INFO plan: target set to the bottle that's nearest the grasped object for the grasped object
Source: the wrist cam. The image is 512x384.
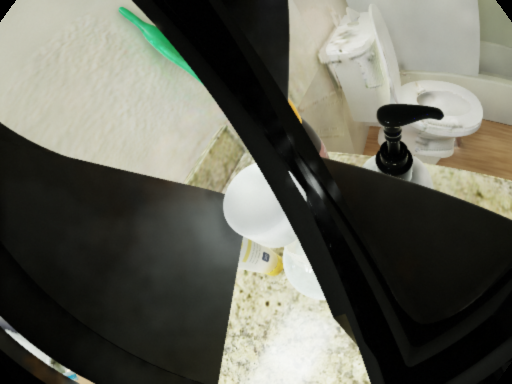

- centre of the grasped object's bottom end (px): (277, 213)
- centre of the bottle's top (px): (301, 237)
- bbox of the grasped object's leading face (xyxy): [246, 182, 311, 248]
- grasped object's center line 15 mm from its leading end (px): (260, 199)
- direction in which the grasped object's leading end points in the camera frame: [0.47, 0.41, 0.78]
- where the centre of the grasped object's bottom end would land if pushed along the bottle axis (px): (302, 237)
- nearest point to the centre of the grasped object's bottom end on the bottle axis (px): (276, 212)
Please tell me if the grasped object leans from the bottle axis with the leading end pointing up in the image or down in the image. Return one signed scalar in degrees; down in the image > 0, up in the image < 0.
-7
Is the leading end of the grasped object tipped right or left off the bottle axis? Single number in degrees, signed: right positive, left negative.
-2
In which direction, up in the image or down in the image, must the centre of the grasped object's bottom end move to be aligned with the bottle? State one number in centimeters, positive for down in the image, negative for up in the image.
-0.05
